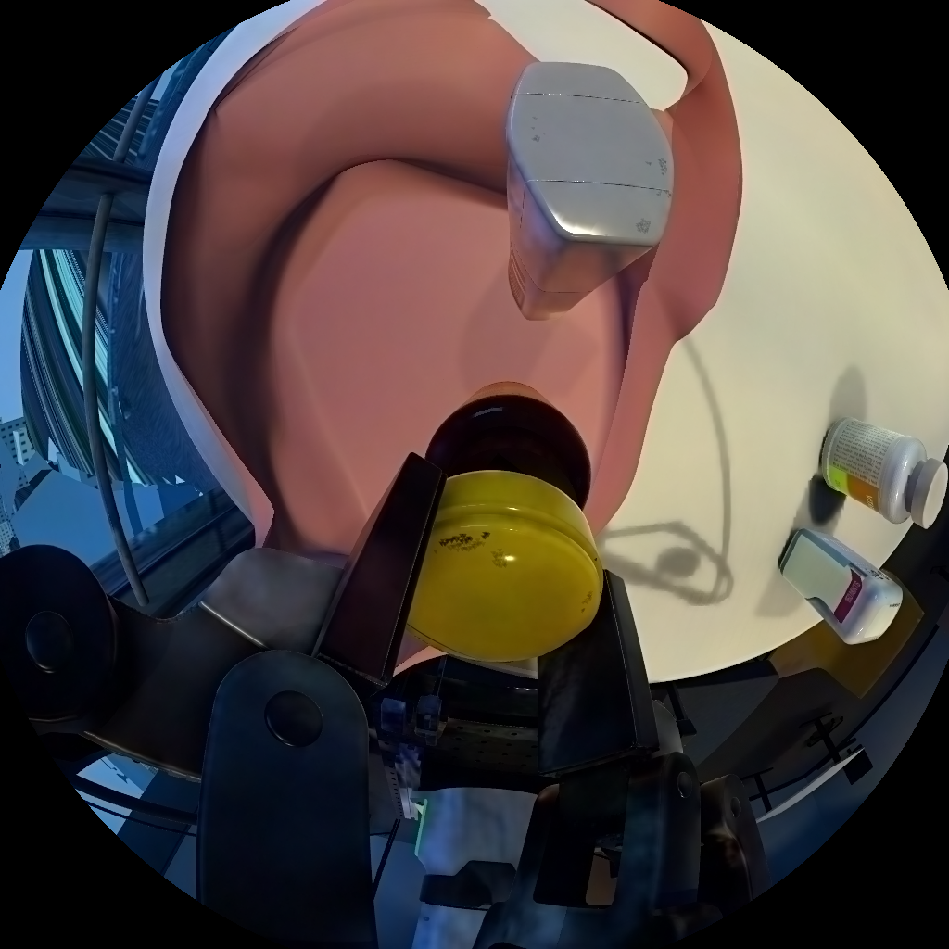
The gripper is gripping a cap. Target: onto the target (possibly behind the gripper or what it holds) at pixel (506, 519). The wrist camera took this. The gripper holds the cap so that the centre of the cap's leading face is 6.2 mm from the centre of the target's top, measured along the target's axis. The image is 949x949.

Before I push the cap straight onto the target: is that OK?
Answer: No. Tilt the cap's back end 13° toward the camera, pivoting on its leading end. Move the cap 2.1 mm right and 5.2 mm toward the camera. Then guide it straight on.
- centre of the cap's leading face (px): [494, 554]
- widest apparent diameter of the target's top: 146 px
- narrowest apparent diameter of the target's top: 132 px
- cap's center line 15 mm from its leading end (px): [489, 612]
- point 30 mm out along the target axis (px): [504, 610]
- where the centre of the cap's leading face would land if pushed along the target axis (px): [496, 540]
